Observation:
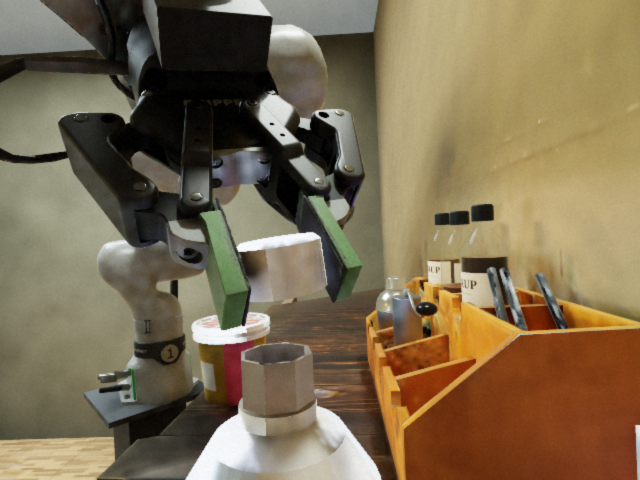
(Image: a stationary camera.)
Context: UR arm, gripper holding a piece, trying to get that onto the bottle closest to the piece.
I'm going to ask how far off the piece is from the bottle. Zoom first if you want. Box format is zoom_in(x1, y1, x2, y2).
zoom_in(160, 190, 370, 400)
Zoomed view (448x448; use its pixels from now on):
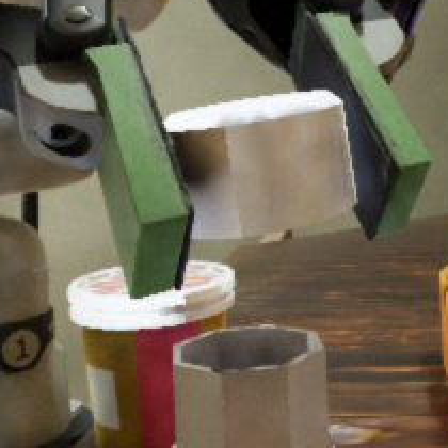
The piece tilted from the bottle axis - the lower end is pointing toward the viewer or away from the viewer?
Away
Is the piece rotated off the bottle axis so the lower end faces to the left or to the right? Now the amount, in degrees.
Right, 6°
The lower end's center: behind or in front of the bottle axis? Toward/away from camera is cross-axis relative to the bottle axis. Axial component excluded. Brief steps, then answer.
Lower end at (267, 214), bottle at (248, 346)
Gap along the axis ≈ 22.1 mm
Pushed straight on, it lands at (272, 335)
Its miss has a component of 8.8 px away from the viewer
Scale that way ≈ 1.64 px/mm
Offset = 8.8 / 1.64 = 5.4 mm
=> Behind
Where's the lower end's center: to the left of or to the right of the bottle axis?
Right
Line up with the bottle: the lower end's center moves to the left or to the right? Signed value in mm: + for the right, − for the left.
-4.4
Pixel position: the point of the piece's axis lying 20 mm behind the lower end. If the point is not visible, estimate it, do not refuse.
(250, 105)
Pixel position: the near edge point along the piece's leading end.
(270, 234)
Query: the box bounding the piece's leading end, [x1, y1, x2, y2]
[176, 192, 356, 239]
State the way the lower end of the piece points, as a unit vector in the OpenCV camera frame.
[0.15, 0.99, 0.08]
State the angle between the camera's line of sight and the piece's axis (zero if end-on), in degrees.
79°
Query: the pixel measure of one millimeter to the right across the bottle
5.8
